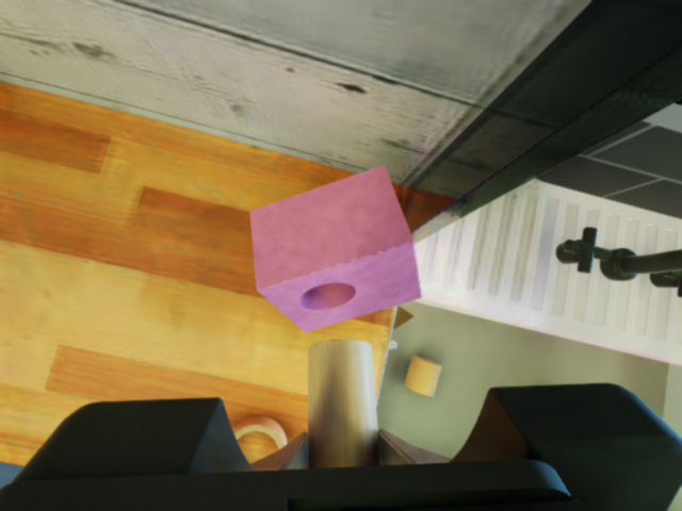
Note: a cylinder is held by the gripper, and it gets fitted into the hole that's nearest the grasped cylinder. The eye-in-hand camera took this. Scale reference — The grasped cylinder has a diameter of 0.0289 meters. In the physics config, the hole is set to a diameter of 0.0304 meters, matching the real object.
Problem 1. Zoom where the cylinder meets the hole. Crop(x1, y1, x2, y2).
crop(160, 170, 490, 500)
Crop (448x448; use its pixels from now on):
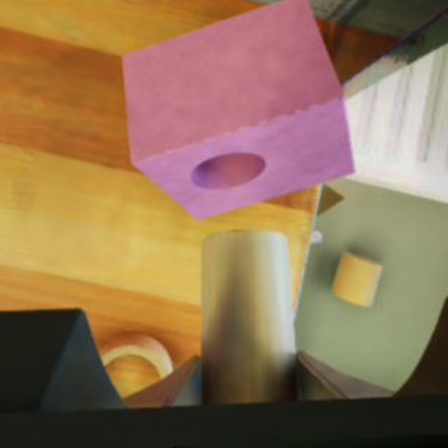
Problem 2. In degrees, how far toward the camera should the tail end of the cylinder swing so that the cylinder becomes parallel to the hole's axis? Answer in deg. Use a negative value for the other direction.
+6
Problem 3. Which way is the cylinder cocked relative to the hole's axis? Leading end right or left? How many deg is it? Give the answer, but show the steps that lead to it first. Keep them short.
Leading end at [244, 238]
30 mm back along its center line: [247, 335]
If it were straight, that would be at [263, 332]
The difference has a component of 16.6 px left
At about 3.25 px/mm, that's 16.6 / 3.25 = 5.1 mm
Its tail end leans asin(5.1 / 30) = 10° that way, so its leading end points right
So: Right, 10°
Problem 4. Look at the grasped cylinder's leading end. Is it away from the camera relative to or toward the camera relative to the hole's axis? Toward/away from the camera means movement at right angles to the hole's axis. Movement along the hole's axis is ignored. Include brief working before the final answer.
Leading end at [244, 238], hole at [228, 171]
Gap along the axis ≈ 31.2 mm
Pushed straight in, it lands at [227, 157]
Its miss has a component of 13.9 px toward the camera
Scale that way ≈ 1.17 px/mm
Offset = 13.9 / 1.17 = 11.9 mm
So: Toward
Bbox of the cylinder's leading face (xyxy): [201, 228, 286, 246]
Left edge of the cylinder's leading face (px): [201, 240]
